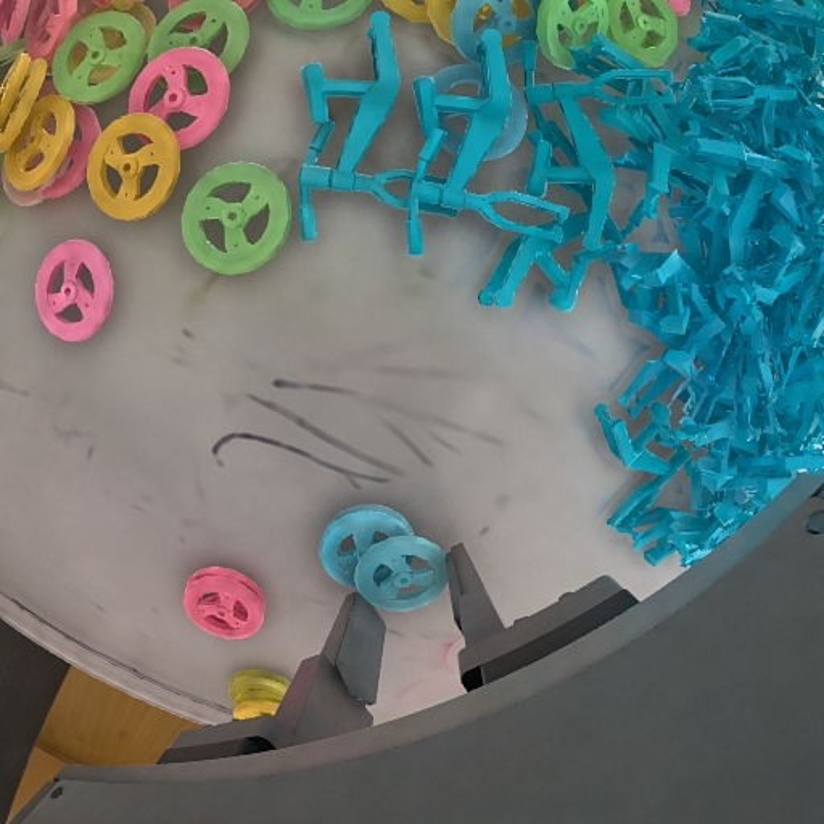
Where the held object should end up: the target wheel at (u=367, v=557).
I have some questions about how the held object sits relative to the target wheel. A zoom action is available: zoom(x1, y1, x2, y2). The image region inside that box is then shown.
zoom(280, 460, 530, 710)
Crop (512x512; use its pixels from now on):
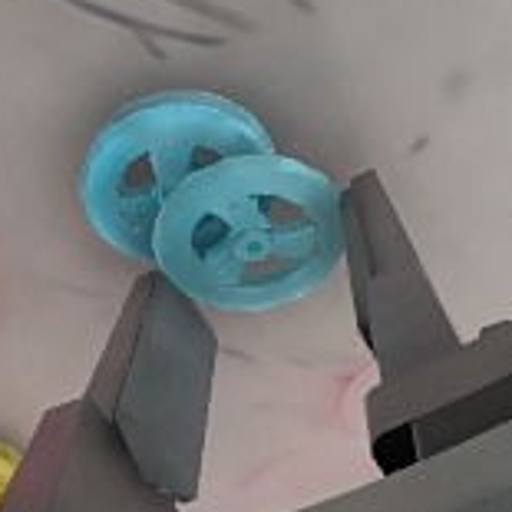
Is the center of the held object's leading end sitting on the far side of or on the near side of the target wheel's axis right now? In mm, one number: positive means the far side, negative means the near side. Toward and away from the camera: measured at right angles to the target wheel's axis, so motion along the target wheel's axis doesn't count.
7
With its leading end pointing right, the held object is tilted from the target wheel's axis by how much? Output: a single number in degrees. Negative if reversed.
0
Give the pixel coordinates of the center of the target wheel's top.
[179, 198]
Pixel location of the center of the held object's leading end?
[250, 226]
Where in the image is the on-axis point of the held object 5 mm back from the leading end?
[254, 247]
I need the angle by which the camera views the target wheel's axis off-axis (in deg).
39
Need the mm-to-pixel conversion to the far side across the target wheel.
5.0
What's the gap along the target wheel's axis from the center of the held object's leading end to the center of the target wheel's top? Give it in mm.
1 mm
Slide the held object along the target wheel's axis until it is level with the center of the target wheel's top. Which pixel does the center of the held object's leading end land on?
[249, 224]
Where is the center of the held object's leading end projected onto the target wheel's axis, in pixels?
[180, 201]
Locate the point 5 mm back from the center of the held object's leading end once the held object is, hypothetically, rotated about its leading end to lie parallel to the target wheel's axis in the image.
[254, 247]
